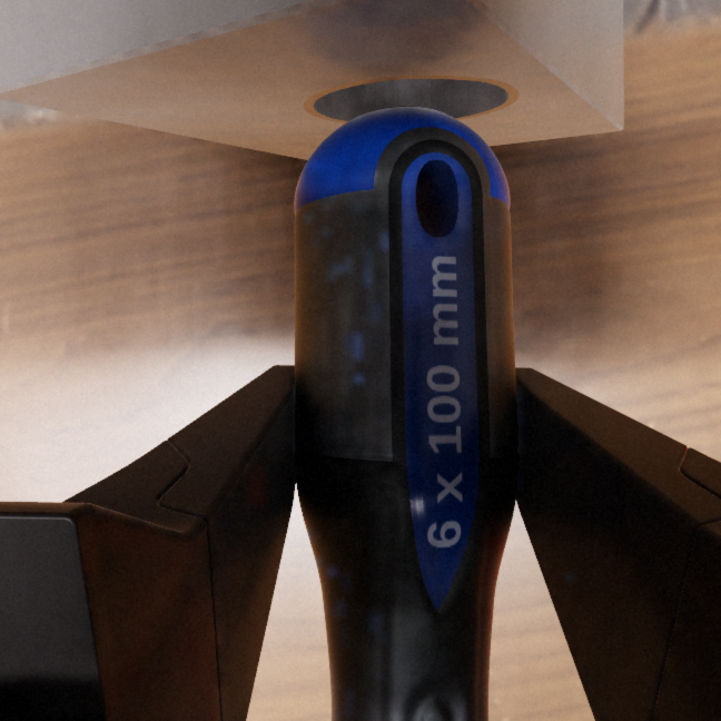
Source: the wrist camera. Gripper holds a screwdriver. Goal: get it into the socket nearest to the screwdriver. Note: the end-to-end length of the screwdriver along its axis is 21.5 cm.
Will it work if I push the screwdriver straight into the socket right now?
Not yet. Tilt the screwdriver's back end 10° further from the camera, pivoting on its leading end. Move the screwdriver 2 mm to the right and 13 mm further from the camera. Then push it straight in.
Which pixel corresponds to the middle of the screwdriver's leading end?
(399, 120)
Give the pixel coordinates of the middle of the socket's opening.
(409, 104)
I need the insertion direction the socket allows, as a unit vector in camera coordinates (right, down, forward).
[-0.03, -1.00, -0.05]
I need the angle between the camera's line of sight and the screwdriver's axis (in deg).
68
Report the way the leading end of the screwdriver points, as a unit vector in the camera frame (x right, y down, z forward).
[0.00, -0.99, 0.13]
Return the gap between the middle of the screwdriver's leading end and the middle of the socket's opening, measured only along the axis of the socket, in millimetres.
5
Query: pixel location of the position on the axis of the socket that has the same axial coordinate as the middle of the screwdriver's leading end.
(410, 133)
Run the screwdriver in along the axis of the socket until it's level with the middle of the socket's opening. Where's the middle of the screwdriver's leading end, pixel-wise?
(398, 87)
